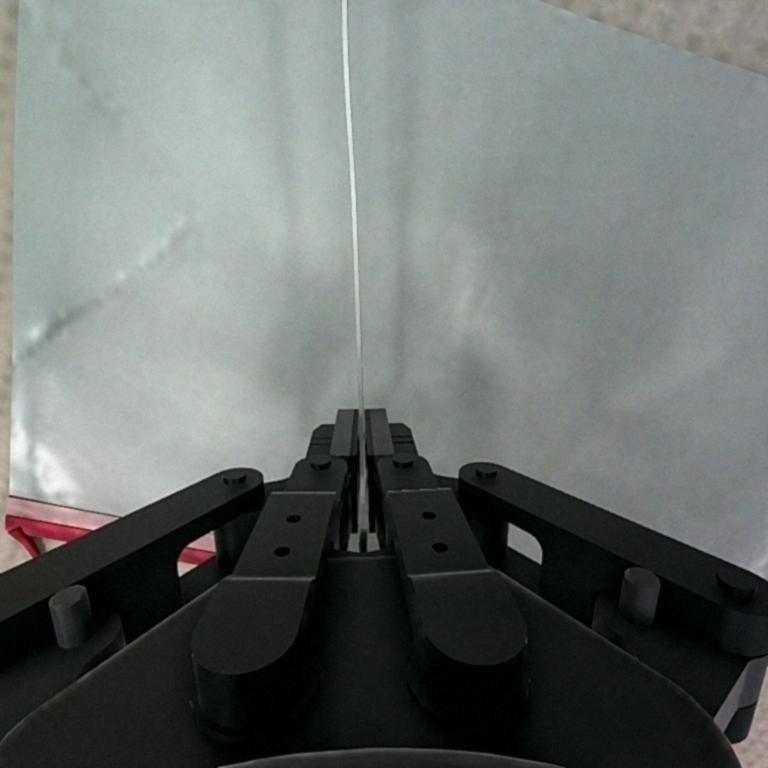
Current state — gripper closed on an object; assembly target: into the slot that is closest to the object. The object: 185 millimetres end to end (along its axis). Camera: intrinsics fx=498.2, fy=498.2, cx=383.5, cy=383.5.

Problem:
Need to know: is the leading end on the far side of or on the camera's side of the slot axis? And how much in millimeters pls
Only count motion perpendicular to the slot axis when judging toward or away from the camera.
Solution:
camera's side, 2.6 mm
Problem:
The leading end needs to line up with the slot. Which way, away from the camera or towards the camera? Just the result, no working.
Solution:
away
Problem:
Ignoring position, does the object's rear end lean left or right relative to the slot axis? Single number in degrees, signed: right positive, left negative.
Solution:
-1
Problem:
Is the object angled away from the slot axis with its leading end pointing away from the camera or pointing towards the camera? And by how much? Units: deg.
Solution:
0°
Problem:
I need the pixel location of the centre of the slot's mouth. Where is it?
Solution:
[362, 543]
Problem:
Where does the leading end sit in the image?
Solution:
[363, 501]
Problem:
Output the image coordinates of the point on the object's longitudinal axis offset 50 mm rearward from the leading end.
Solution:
[358, 358]
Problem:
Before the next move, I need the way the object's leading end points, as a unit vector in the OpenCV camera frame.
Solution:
[0.01, 0.94, 0.33]
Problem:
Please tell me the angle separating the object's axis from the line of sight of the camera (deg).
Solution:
57°
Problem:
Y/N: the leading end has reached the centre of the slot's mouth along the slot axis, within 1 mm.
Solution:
no
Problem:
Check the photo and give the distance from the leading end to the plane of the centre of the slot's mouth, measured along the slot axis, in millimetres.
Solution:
18.9 mm
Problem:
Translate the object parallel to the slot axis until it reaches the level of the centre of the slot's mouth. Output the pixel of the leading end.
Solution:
[363, 548]
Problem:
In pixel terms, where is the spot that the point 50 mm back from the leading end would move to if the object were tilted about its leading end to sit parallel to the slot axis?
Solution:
[362, 357]
